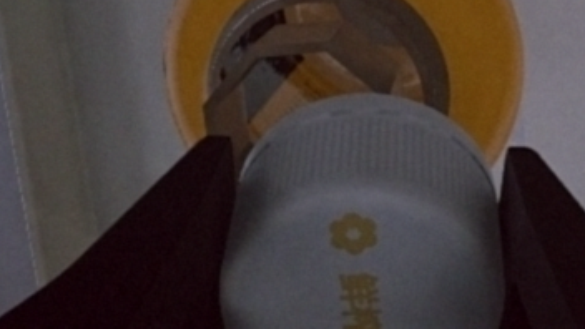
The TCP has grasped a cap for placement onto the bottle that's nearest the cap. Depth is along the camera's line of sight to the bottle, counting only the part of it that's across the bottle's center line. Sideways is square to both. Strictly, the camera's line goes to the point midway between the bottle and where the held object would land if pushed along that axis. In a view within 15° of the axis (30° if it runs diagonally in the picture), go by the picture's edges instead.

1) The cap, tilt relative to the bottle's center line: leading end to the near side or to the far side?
near side

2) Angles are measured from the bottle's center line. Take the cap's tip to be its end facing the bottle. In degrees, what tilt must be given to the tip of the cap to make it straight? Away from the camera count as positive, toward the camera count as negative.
+12°

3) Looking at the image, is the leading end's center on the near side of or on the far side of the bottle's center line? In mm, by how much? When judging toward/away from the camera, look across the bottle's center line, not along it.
far side, 2 mm

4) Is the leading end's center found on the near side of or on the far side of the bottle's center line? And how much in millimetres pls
far side, 2 mm

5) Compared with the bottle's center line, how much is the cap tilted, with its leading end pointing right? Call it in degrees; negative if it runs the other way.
-10
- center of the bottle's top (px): [300, 136]
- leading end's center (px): [367, 205]
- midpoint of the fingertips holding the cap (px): [368, 182]
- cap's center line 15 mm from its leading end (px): [363, 285]
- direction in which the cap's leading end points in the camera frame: [-0.02, -0.42, 0.91]
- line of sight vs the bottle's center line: 19 deg
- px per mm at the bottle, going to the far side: 7.6
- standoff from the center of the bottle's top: 7 mm
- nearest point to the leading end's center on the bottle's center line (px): [290, 152]
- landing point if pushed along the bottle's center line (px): [373, 187]
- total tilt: 15 deg
